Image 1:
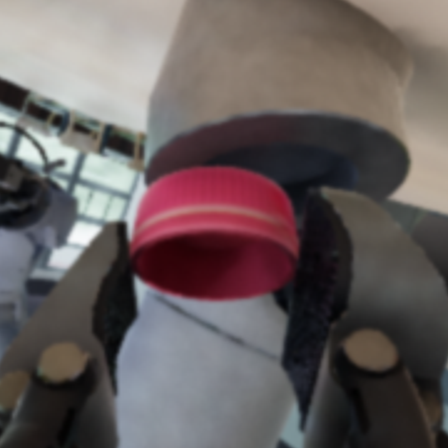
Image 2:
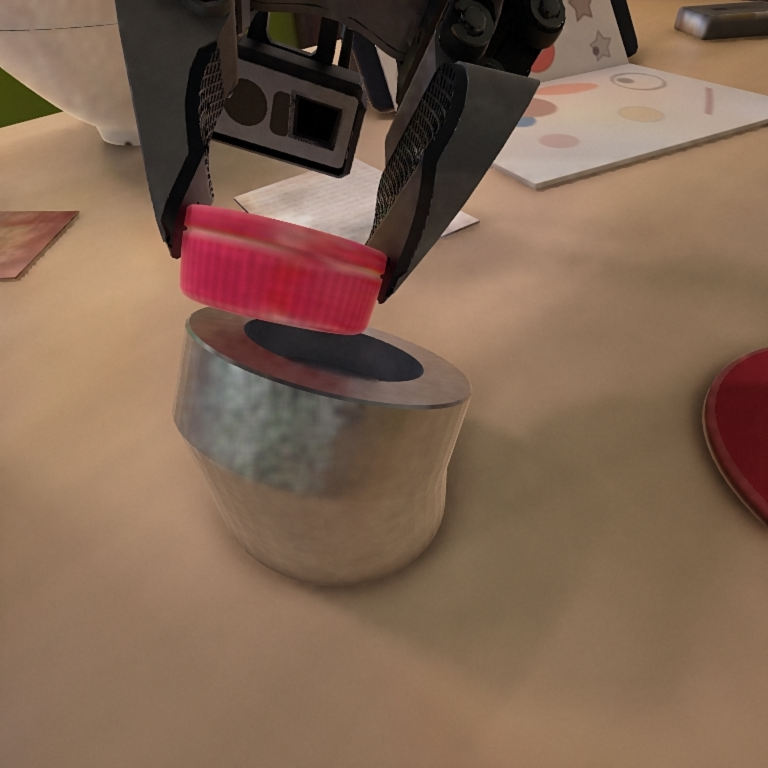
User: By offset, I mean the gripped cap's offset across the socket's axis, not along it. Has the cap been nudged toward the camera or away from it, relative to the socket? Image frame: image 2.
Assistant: Toward it

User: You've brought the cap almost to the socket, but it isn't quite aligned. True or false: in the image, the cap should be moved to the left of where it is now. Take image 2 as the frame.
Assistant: False

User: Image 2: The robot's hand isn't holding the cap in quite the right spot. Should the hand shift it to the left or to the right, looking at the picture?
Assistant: It should shift it to the right.

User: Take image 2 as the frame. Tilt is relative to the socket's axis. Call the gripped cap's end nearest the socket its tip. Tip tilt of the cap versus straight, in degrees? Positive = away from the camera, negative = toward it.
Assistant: -8.2°
